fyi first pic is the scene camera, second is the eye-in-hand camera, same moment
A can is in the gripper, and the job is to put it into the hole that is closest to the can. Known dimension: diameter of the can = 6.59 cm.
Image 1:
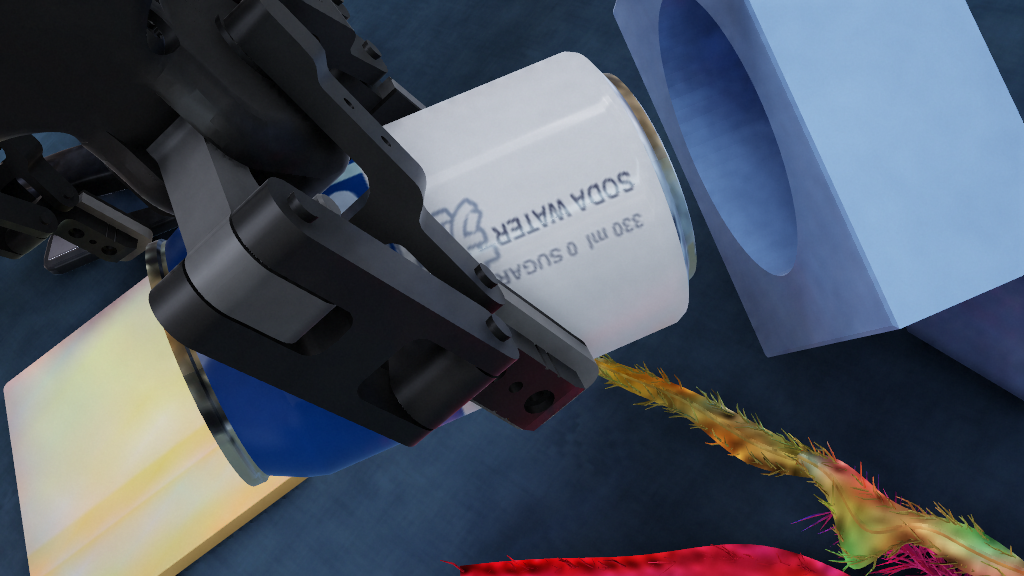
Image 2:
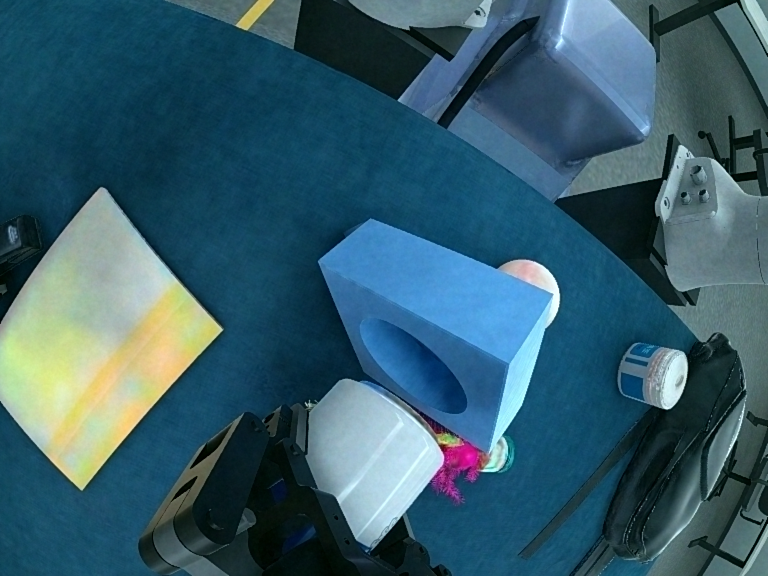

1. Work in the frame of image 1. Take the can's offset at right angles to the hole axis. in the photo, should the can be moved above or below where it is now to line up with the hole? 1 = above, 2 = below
1
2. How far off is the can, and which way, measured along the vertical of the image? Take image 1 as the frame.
2 mm toward the bottom
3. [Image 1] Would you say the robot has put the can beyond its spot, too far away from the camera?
No
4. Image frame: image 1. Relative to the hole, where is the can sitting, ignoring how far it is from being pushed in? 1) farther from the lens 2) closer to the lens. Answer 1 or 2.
2
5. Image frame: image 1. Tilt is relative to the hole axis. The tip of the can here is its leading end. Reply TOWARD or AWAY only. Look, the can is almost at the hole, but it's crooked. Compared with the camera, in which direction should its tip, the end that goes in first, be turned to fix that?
TOWARD
